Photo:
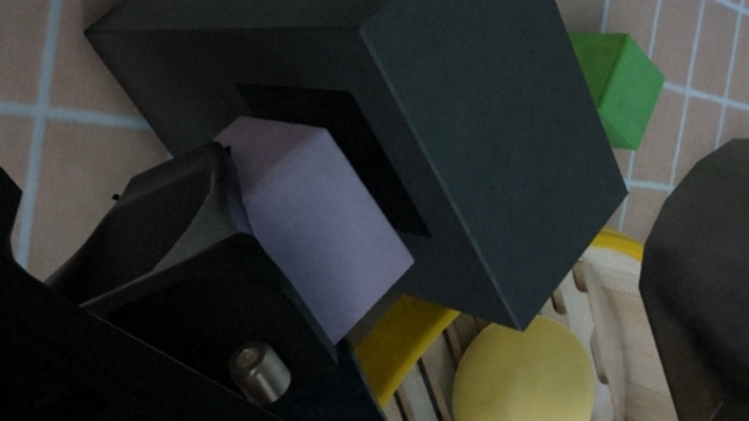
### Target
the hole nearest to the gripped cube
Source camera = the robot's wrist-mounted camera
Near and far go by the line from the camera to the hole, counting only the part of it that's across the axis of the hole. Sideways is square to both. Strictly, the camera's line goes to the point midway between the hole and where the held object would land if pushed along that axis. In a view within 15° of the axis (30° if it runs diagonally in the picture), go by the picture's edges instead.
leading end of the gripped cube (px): x=325, y=183
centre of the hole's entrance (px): x=329, y=158
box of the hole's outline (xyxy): [231, 82, 433, 239]
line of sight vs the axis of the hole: 65 deg
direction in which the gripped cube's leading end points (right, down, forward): [0.66, -0.67, 0.35]
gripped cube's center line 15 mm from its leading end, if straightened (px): x=278, y=231
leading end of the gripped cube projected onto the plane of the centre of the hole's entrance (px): x=332, y=176
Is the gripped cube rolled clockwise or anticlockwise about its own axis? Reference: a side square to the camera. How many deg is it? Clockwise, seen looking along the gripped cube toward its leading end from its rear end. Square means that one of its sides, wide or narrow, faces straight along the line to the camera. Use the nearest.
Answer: clockwise, 26 deg
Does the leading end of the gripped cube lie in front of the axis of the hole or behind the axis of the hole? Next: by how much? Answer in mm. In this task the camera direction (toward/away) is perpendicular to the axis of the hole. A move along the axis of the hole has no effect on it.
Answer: behind, 5.5 mm
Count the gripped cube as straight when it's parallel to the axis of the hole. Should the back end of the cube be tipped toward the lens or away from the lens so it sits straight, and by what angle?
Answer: Toward the lens, 4°
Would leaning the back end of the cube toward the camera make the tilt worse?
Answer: No
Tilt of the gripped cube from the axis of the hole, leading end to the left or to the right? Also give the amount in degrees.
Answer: right, 1 deg
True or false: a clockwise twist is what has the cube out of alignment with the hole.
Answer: False
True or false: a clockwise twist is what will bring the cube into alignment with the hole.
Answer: True
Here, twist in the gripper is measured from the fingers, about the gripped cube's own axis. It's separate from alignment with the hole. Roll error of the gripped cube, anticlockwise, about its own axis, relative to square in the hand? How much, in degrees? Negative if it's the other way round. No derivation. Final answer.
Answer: 8
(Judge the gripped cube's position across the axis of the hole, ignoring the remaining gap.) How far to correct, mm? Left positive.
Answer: 3.2 mm
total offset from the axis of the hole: 6.3 mm
